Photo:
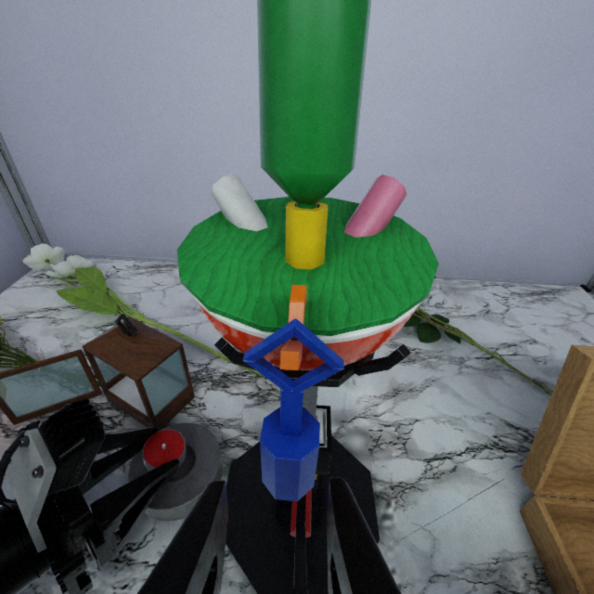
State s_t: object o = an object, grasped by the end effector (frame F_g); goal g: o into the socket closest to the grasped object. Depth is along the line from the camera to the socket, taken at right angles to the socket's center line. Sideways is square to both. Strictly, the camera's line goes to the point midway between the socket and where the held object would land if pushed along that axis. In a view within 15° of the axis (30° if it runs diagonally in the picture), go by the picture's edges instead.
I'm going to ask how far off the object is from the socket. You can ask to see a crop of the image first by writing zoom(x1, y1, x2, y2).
zoom(130, 410, 230, 510)
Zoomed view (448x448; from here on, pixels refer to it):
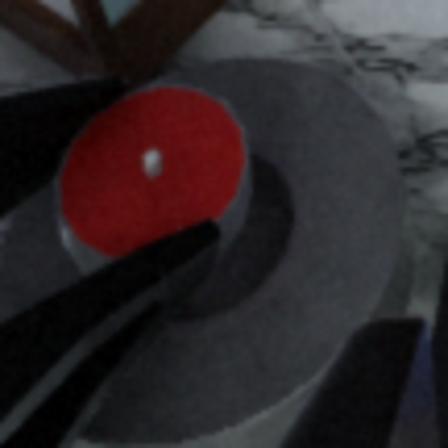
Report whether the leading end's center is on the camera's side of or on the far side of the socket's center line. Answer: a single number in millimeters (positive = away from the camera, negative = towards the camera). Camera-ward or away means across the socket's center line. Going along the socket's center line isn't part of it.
-1.5
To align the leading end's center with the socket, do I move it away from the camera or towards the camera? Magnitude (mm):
Away, 1.5 mm
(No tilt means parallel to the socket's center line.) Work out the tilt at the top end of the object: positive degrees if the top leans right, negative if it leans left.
+4.3°
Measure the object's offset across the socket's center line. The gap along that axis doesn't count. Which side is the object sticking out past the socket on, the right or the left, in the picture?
left
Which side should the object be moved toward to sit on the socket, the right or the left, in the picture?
right
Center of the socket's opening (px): [205, 231]
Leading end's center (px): [159, 200]
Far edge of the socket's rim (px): [179, 160]
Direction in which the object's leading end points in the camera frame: [-0.16, 0.76, 0.63]
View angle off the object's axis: 26.3°
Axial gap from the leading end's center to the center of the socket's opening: 22.0 mm
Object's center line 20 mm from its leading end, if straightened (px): [140, 149]
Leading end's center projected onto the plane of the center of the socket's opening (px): [178, 252]
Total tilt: 8.3°
